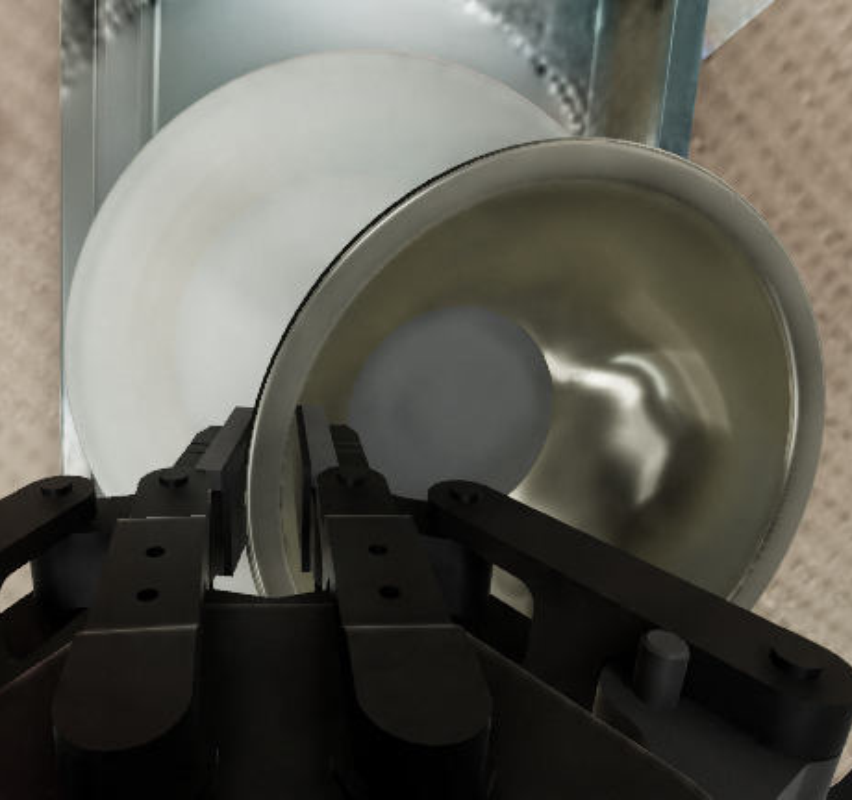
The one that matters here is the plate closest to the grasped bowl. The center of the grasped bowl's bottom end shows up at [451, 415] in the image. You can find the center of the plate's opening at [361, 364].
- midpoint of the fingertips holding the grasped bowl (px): [275, 455]
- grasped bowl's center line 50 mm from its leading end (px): [553, 473]
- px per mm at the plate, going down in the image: 3.2
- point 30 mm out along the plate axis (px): [375, 377]
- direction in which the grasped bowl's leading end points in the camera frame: [-0.22, -0.23, 0.95]
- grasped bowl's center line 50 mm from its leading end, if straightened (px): [511, 461]
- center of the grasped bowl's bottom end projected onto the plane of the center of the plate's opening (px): [434, 402]

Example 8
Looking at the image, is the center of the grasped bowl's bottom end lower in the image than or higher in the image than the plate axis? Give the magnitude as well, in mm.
lower, 12 mm

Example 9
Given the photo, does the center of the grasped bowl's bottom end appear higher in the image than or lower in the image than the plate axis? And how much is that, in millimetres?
lower, 12 mm

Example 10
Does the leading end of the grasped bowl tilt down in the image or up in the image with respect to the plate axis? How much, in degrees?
up, 3°

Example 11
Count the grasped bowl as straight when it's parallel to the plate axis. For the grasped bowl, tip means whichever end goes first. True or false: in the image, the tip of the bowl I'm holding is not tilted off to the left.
False
